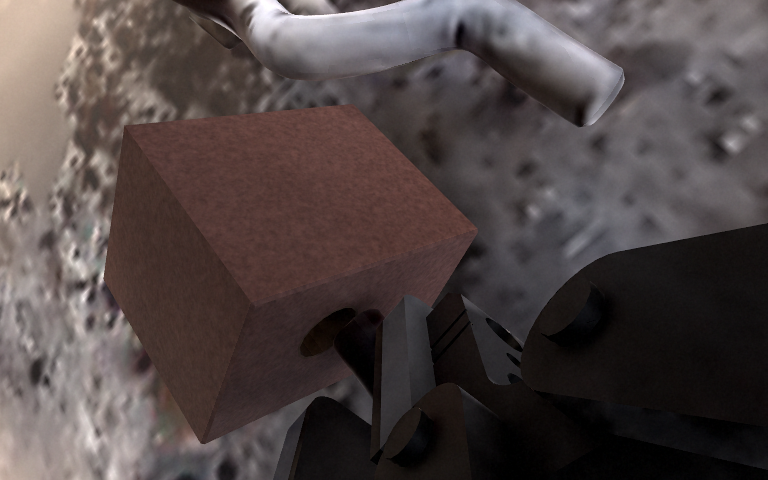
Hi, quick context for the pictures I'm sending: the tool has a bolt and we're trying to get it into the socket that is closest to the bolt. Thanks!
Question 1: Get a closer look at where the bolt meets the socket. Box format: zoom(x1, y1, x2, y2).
zoom(250, 250, 430, 430)
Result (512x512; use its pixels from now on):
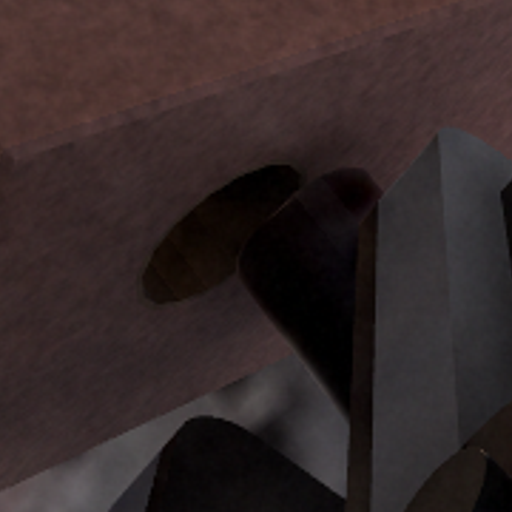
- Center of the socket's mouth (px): [222, 235]
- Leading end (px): [301, 221]
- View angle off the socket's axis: 68°
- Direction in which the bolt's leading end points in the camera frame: [-0.59, -0.69, 0.42]
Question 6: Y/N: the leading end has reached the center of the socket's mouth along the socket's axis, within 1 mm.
Yes
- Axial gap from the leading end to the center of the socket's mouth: 1 mm
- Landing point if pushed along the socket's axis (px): [295, 214]
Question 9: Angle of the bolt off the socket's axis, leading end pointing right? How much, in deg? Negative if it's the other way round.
1
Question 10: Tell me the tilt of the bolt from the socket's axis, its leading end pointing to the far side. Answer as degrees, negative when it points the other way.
-1
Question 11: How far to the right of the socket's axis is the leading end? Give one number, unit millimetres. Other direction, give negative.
4
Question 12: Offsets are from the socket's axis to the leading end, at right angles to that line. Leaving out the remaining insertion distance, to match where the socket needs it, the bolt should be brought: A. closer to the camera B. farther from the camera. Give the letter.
A
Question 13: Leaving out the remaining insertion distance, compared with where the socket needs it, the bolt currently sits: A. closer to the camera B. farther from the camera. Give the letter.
B
